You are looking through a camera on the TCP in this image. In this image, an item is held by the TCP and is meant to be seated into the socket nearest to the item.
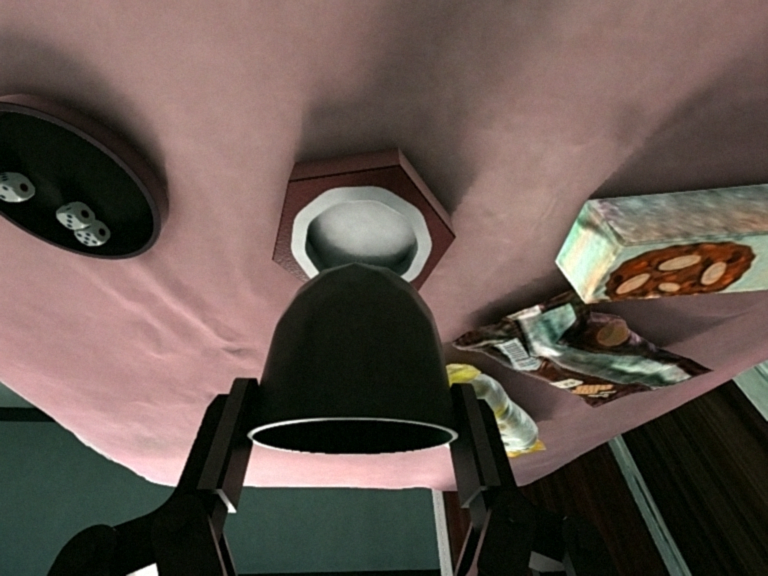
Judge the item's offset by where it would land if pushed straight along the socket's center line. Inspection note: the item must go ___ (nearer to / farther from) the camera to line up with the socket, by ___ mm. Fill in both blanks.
Nearer to, 1.3 mm

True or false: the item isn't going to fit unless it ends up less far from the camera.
True

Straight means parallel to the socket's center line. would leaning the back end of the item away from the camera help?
no

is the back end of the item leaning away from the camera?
yes
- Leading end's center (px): x=360, y=290
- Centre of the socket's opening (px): x=361, y=249
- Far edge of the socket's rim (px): x=360, y=288
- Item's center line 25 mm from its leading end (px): x=358, y=336
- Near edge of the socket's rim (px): x=363, y=199
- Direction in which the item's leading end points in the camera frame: [-0.01, -0.83, 0.56]
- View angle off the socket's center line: 39 deg
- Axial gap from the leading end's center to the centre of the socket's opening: 30.6 mm
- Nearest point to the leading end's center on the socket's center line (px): x=360, y=288
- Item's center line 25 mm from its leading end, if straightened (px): x=358, y=331
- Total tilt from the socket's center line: 10 deg
